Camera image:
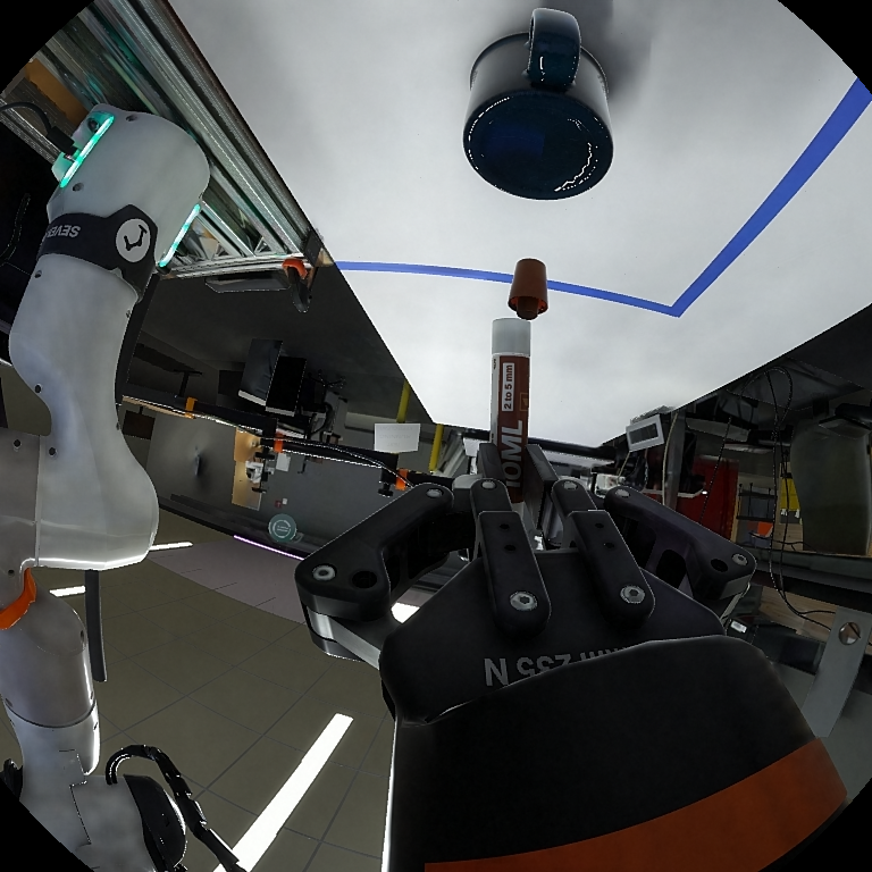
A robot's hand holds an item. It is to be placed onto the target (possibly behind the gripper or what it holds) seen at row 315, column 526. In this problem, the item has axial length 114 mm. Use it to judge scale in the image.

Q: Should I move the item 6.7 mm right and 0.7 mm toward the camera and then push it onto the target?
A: No. Swing the item's back end 6° left and 13° toward the camera, pivoting on its leading end. Then make that move, and slide it straight on.
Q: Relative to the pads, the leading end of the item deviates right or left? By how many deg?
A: 0°
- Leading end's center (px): (511, 322)
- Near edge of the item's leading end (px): (512, 317)
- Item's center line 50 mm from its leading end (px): (508, 431)
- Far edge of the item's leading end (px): (510, 326)
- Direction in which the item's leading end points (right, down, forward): [0.03, -1.00, -0.07]
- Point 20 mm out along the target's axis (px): (522, 355)
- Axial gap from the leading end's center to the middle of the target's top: 3.9 mm
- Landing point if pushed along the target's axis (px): (512, 314)
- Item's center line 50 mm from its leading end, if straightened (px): (497, 428)
